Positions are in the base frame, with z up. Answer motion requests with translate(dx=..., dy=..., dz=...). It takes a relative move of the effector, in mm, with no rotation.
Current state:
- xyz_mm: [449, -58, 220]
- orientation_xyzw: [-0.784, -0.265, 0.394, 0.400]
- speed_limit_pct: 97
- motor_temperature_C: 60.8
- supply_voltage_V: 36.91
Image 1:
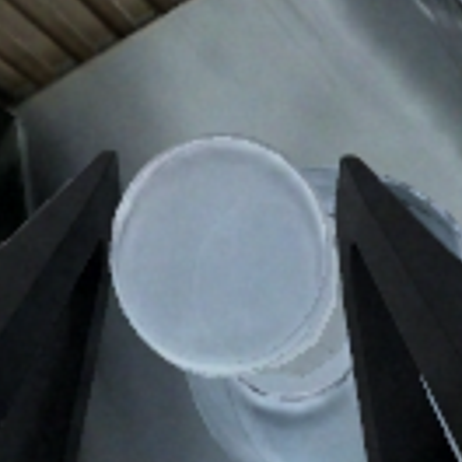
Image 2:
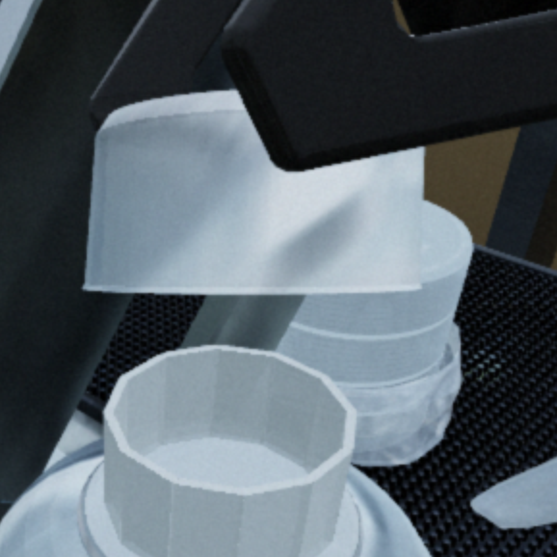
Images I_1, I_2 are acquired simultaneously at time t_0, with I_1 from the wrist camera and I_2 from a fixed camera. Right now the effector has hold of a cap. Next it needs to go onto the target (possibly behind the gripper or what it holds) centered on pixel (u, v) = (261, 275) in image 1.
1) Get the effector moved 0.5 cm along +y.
translate(dx=0, dy=5, dz=0)
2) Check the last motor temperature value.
60.8 C
